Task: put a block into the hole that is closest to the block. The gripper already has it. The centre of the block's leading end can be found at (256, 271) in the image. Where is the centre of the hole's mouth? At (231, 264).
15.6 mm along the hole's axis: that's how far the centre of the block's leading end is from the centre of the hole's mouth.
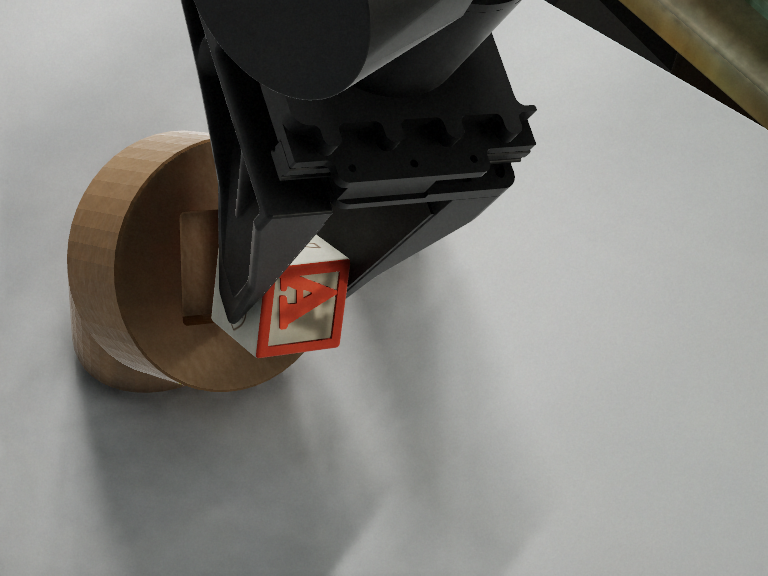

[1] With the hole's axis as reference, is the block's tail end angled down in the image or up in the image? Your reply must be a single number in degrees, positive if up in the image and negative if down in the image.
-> -16
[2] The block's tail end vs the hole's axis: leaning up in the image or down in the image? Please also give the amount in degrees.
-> 16 deg down
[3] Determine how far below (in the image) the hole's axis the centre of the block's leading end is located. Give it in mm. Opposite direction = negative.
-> 0.4
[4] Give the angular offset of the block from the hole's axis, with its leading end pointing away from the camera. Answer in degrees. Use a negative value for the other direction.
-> -4
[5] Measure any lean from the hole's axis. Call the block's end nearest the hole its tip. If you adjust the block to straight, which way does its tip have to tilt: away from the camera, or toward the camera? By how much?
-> Away from the camera, 4 degrees
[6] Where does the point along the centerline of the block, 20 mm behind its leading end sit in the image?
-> (287, 296)
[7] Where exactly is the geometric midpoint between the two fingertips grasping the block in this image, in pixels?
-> (269, 301)
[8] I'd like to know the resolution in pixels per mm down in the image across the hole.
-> 3.1
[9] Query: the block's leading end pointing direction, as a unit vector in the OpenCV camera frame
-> [-0.52, -0.39, 0.76]
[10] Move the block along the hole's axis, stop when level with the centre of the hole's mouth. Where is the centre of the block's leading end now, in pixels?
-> (232, 266)
